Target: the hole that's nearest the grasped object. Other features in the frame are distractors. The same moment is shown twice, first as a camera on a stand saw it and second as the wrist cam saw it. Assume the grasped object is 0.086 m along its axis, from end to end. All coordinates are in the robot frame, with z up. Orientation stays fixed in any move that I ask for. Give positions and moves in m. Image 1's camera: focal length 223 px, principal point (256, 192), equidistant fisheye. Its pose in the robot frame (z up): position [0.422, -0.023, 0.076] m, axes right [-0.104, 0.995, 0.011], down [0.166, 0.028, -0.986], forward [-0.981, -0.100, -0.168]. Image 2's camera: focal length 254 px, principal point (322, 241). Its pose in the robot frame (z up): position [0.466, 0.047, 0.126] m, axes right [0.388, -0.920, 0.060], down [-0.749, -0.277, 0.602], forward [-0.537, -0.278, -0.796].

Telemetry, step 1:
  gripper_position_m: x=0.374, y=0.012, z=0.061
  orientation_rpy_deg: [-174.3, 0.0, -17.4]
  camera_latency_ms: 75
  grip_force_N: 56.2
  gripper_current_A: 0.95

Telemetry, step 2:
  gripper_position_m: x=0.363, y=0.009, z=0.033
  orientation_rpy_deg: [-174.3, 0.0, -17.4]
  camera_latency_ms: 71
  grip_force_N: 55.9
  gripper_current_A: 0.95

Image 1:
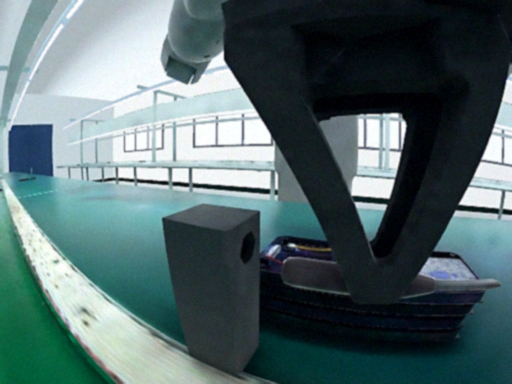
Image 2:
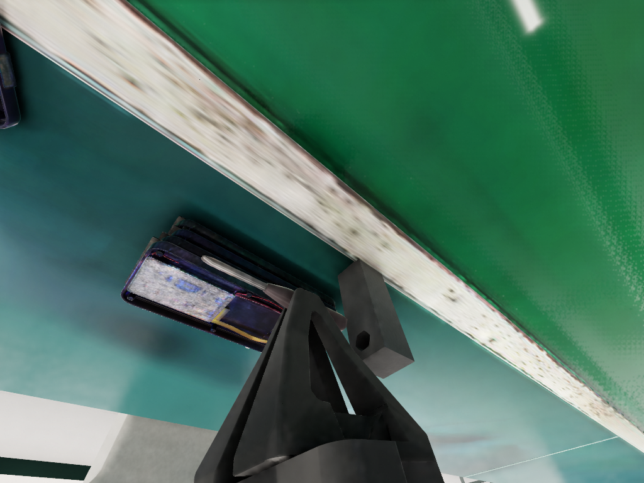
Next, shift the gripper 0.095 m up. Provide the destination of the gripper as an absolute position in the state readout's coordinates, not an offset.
x=0.363, y=0.009, z=0.128
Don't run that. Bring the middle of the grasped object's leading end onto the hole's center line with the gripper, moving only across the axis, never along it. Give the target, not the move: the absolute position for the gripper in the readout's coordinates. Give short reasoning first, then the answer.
Now at x=0.363, y=0.009, z=0.033
Move by x=0.002, y=-0.001, z=0.007
x: 0.363 + 0.002 = 0.365
y: 0.009 - 0.001 = 0.008
z: 0.033 + 0.007 = 0.040
=> x=0.365, y=0.008, z=0.040
